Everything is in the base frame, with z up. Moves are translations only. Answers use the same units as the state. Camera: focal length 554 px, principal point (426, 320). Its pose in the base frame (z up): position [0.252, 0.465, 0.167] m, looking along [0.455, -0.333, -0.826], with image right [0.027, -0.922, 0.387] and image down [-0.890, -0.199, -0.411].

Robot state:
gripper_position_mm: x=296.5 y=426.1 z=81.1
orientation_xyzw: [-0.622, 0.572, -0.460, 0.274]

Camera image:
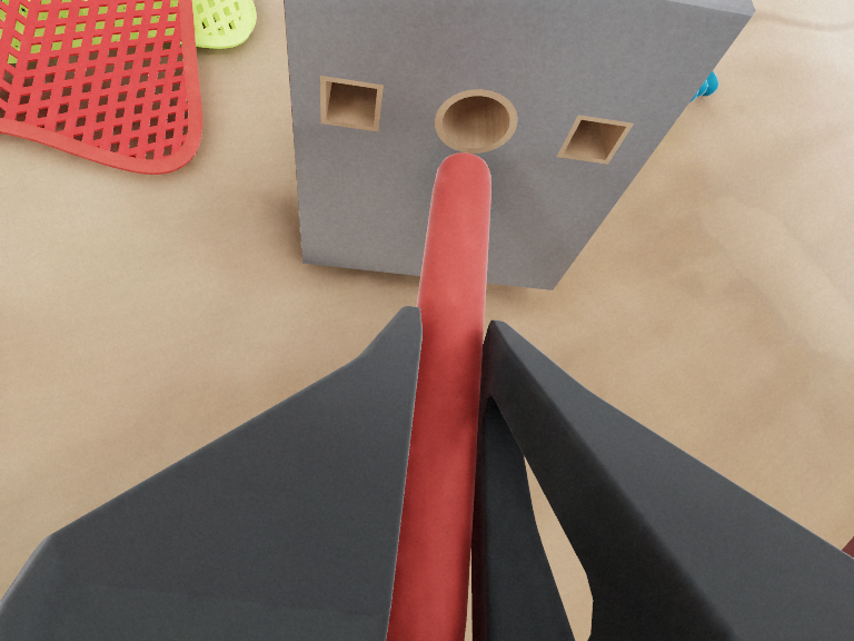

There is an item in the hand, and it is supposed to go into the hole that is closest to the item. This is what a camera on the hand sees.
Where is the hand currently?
x=296.5 y=426.1 z=81.1

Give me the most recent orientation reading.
[-0.622, 0.572, -0.460, 0.274]

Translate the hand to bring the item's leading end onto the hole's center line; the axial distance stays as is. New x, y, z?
x=296.5 y=423.5 z=82.3
